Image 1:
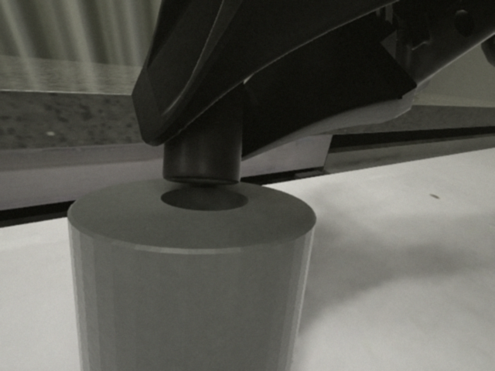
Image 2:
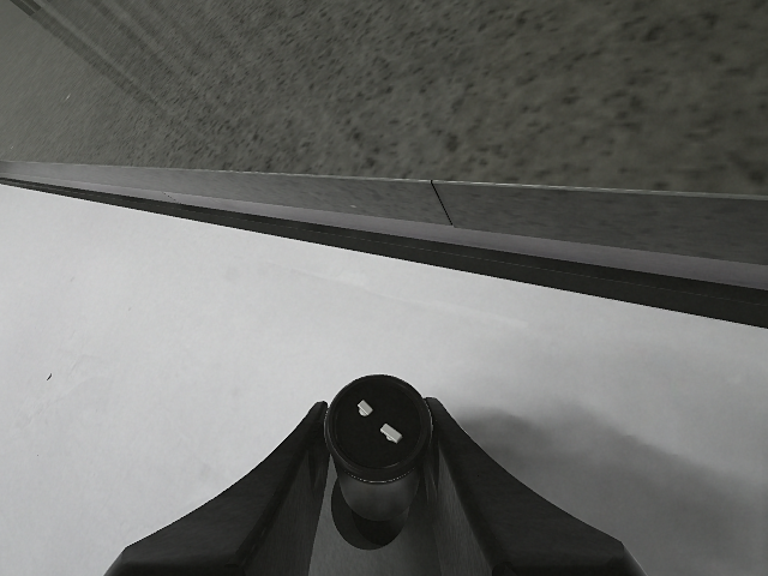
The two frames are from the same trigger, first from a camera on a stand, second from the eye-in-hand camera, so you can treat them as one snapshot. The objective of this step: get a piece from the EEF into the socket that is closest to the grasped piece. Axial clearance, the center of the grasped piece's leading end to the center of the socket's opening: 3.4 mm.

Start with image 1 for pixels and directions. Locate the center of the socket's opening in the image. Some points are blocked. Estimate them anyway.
(206, 197)

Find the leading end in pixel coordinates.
(202, 182)

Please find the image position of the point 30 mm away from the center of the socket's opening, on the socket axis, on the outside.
(211, 103)

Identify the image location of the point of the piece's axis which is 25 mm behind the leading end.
(206, 116)

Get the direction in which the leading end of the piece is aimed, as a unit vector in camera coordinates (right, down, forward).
[-0.04, 1.00, -0.07]

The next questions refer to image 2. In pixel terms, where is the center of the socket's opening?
(369, 499)

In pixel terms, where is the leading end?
(379, 475)

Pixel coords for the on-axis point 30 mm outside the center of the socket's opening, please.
(345, 492)

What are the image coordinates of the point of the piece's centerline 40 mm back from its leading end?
(378, 426)

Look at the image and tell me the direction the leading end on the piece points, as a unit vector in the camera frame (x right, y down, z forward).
[0.00, 0.72, 0.69]

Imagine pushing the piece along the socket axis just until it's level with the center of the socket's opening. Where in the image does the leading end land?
(381, 476)

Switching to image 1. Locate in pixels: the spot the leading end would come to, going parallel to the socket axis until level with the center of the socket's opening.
(202, 191)

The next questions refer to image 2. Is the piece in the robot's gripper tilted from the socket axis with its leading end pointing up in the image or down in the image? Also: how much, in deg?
Down, 11°

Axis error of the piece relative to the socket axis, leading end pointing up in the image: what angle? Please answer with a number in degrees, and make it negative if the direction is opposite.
-11

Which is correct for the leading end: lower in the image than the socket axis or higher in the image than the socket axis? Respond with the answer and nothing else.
Higher

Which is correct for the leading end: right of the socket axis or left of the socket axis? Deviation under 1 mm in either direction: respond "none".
Right

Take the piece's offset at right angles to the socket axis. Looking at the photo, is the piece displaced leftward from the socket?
No

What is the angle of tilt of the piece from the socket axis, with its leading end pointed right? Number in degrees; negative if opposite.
-11

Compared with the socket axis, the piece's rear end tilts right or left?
Right

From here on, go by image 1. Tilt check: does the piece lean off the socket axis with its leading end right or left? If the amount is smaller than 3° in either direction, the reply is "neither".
neither
